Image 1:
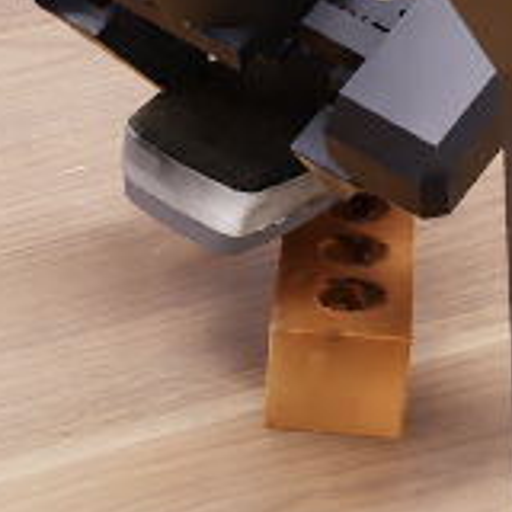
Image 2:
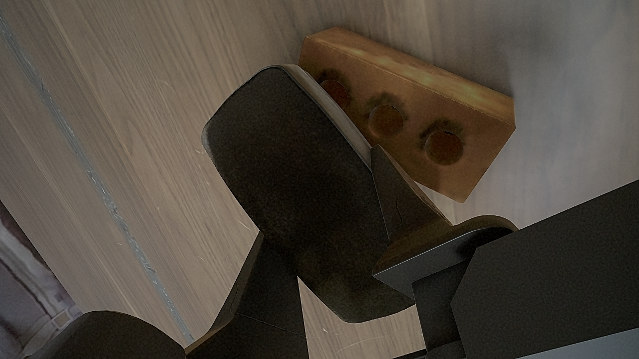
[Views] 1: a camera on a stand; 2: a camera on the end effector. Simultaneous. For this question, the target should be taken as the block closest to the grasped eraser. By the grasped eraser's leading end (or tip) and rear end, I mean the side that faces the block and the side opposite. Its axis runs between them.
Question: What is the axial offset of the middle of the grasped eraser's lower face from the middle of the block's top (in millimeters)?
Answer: 23.0 mm

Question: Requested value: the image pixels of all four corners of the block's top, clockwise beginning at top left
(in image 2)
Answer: [303, 34], [519, 126], [462, 206], [283, 119]

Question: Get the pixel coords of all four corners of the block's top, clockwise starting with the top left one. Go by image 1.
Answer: [288, 170], [417, 181], [413, 339], [268, 327]

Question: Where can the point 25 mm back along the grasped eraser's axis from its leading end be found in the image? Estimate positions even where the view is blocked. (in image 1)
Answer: [279, 107]

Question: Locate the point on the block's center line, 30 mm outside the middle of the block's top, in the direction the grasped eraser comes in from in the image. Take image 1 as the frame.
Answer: [353, 171]

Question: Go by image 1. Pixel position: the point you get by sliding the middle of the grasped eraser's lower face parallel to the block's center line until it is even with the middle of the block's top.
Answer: [259, 231]

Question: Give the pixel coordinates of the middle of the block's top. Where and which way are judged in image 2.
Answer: [385, 122]

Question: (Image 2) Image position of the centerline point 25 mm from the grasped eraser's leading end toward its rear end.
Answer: [316, 207]

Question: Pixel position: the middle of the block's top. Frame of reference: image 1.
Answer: [347, 250]

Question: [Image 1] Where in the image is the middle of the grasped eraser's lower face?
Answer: [263, 171]

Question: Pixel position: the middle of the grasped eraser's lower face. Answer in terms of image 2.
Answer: [334, 185]

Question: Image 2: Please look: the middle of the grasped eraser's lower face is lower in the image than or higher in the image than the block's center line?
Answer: lower

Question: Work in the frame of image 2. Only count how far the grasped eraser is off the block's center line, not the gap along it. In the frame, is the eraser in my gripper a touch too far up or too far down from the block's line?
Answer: down

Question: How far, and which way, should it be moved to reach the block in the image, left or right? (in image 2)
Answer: 16.0 mm right

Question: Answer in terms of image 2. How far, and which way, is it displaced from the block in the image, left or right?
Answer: 16.0 mm left

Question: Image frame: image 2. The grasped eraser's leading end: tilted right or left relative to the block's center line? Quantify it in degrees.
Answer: left, 5°

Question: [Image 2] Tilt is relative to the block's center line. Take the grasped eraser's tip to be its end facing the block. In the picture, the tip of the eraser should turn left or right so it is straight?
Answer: right

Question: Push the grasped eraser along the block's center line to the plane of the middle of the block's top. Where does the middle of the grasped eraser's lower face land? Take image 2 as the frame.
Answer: [350, 164]

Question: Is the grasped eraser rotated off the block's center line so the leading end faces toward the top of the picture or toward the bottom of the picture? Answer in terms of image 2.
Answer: down

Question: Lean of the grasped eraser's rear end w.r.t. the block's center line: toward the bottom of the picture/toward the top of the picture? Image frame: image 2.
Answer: up

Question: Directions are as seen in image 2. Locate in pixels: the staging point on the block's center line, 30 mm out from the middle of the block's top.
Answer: [365, 147]
